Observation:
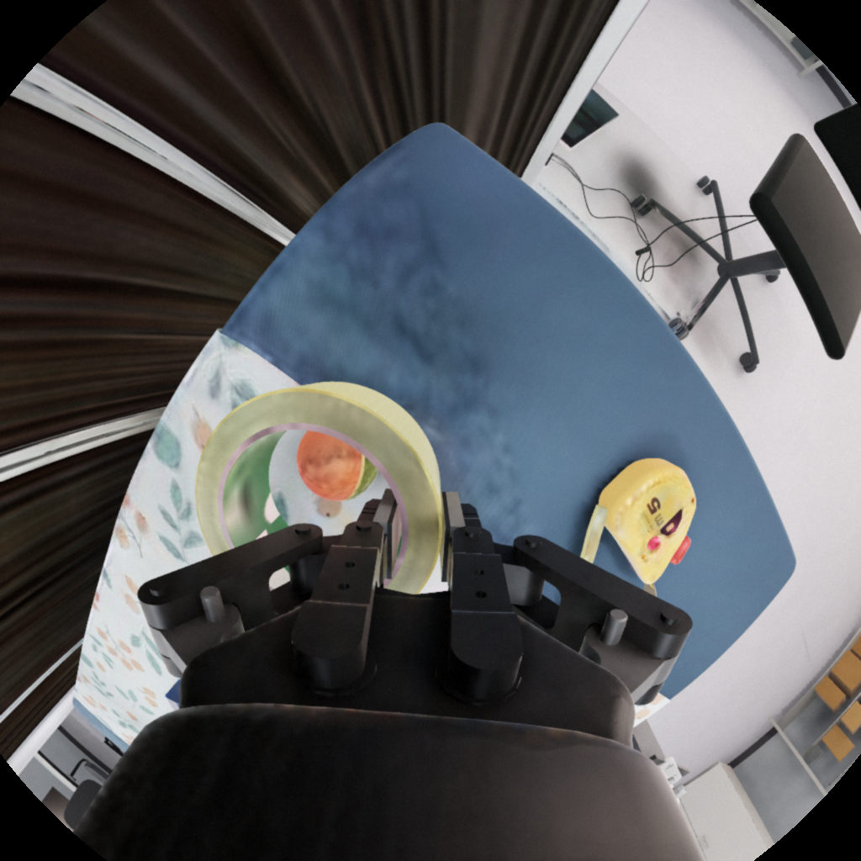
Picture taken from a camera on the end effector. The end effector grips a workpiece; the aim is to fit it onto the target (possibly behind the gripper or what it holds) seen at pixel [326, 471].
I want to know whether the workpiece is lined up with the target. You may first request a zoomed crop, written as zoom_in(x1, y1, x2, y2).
zoom_in(190, 340, 520, 670)
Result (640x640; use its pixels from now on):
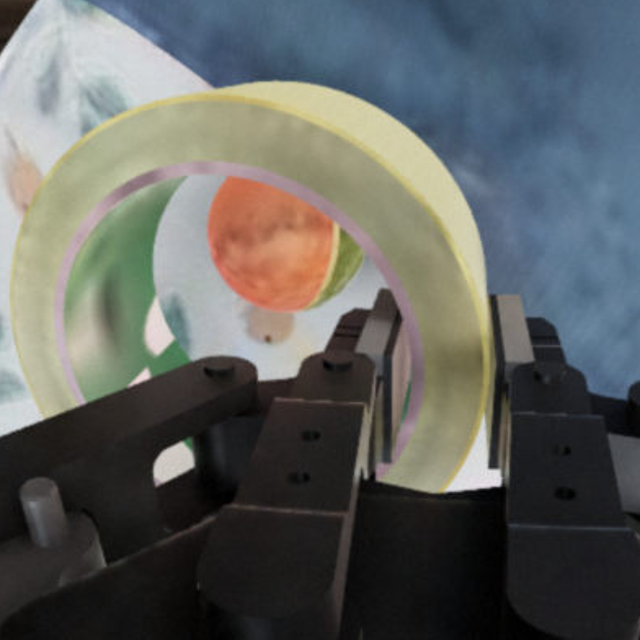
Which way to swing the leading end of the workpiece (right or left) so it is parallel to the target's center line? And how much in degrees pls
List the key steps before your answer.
Leading end at [283, 284]
30 mm back along its center line: [249, 327]
If it were straight, that would be at [249, 330]
The difference has a component of 0.7 px right
At about 4.3 px/mm, that's 0.7 / 4.3 = 0.2 mm
Its back end leans asin(0.2 / 30) = 0° that way
=> 0 deg
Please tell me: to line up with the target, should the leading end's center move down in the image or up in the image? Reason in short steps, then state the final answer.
Leading end at [283, 284], target at [264, 255]
Gap along the axis ≈ 10.3 mm
Pushed straight on, it lands at [293, 271]
Its miss has a component of 14.9 px down in the image
Scale that way ≈ 3.51 px/mm
Offset = 14.9 / 3.51 = 4.2 mm
=> Up
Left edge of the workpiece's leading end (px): [107, 276]
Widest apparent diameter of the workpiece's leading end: 395 px
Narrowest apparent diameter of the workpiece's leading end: 358 px
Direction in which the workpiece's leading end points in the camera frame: [0.01, -0.18, 0.98]
